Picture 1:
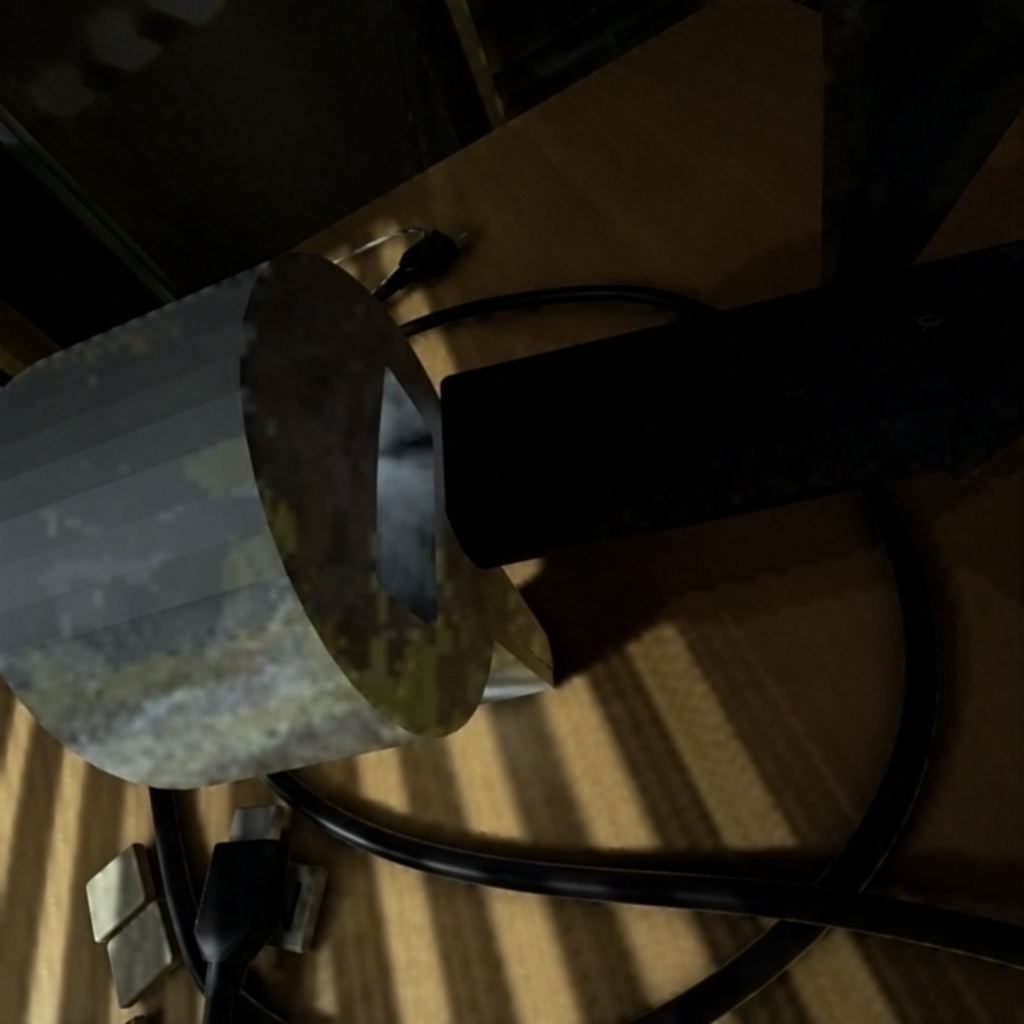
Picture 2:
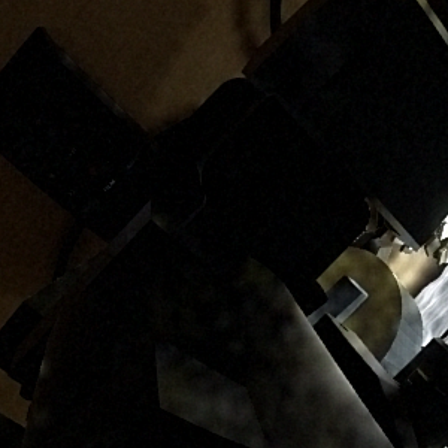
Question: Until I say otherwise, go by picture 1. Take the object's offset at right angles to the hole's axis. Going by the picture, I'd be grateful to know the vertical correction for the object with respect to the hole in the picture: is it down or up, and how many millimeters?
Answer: Down, 1.4 mm

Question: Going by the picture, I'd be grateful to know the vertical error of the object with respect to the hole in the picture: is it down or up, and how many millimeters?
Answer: Up, 1.4 mm

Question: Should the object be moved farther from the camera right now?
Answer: No

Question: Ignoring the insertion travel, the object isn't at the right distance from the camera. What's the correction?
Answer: Bring it closer to the camera.

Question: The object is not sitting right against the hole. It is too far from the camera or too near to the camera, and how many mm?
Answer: Too far from the camera, by 16.9 mm.

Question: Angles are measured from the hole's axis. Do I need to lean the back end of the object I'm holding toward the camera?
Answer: Yes.

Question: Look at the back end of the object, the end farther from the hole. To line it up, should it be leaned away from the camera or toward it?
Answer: Toward it

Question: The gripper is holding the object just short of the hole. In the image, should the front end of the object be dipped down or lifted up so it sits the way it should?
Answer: down

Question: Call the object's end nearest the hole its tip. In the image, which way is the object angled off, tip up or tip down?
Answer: Tip up

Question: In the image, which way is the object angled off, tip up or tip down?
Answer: Tip up
